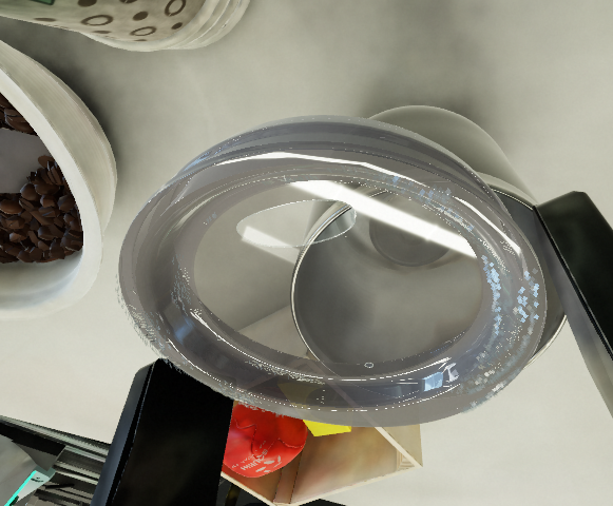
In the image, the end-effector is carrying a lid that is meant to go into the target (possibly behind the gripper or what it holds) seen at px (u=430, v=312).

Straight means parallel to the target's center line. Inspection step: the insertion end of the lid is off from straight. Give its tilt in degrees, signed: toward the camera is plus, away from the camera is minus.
10°

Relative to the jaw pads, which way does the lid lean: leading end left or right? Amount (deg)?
0 degrees

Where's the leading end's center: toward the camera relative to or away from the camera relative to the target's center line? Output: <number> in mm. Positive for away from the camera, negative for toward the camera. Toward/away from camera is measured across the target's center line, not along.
-19

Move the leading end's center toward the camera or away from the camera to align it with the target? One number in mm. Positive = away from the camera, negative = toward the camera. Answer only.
+19
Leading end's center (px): (344,280)
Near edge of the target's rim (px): (439,182)
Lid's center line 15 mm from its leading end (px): (337,335)
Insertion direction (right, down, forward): [0.00, -0.52, 0.85]
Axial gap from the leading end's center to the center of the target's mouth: 10 mm
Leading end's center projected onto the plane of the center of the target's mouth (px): (349,255)
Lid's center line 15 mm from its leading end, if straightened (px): (335,326)
